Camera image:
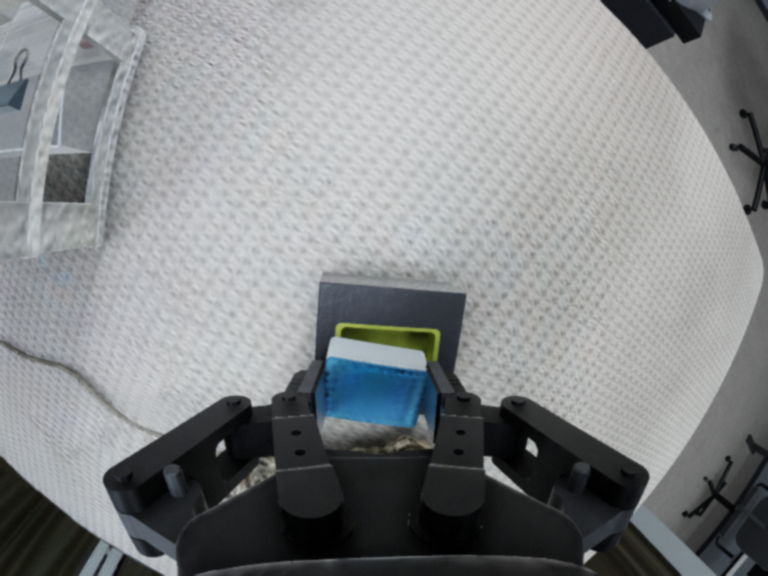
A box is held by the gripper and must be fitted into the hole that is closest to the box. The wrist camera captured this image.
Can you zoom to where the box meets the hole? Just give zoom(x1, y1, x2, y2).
zoom(240, 230, 460, 450)
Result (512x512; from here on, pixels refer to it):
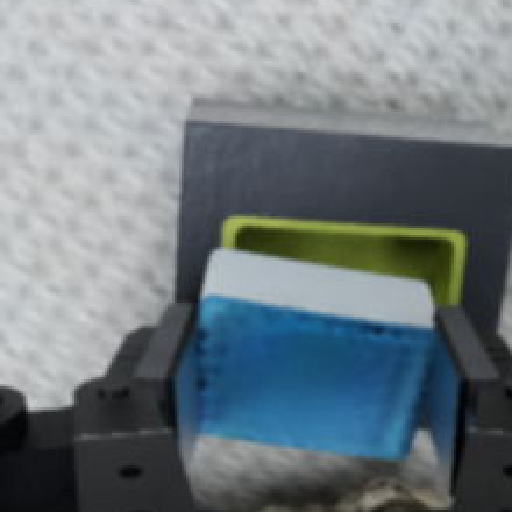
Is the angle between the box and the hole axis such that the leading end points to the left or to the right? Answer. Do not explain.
right
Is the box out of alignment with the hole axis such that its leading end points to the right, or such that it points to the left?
right
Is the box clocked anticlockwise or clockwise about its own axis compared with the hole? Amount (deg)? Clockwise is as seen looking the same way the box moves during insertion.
clockwise, 5°
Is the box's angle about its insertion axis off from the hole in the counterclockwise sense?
No.
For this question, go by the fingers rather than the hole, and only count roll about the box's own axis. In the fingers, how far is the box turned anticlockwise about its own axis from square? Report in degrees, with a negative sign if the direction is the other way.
-10
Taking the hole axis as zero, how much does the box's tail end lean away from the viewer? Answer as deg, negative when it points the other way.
8
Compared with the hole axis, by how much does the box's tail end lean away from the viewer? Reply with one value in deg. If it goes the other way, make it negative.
8
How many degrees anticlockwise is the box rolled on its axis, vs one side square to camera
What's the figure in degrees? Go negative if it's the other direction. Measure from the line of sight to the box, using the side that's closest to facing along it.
-11
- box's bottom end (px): (310, 329)
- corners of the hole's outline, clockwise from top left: (236, 225), (460, 238), (436, 384), (225, 377)
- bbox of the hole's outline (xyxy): [225, 225, 460, 384]
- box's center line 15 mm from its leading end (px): (311, 373)
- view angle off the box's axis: 35°
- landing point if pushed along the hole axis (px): (307, 315)
